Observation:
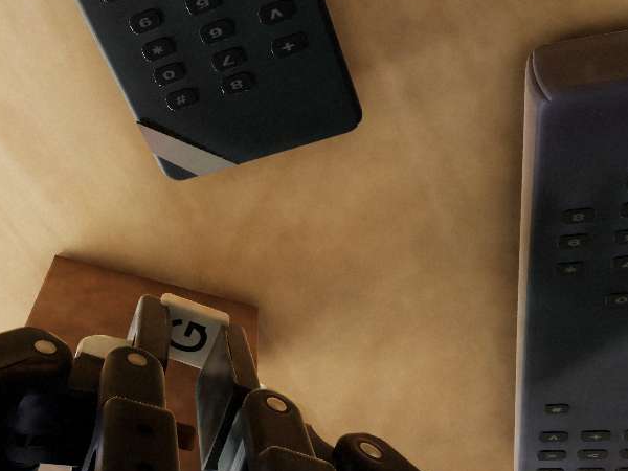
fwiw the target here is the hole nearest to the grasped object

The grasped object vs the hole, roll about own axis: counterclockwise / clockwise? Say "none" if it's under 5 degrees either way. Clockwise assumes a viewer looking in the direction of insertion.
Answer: none
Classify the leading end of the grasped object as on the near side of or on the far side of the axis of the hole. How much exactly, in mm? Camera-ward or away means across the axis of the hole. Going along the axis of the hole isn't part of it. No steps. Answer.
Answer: far side, 5.6 mm
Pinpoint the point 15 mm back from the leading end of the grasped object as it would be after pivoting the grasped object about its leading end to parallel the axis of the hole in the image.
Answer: [186, 319]
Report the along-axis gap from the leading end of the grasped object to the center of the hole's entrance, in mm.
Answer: 25.4 mm
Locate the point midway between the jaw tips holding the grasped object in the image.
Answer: [181, 341]
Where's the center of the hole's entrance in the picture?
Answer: [157, 429]
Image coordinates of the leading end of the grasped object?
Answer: [174, 356]
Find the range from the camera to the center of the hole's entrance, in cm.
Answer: 20.3 cm
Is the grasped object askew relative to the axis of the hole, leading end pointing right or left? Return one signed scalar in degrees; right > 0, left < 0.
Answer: -5
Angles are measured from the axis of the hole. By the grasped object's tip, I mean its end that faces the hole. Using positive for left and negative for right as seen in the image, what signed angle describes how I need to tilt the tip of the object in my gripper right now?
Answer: -5°
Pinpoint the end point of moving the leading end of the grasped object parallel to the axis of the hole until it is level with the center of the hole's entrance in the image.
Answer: [156, 411]
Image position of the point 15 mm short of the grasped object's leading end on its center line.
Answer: [192, 316]
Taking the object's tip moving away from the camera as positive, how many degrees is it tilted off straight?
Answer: -6°
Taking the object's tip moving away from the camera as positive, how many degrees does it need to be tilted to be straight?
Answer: 6°
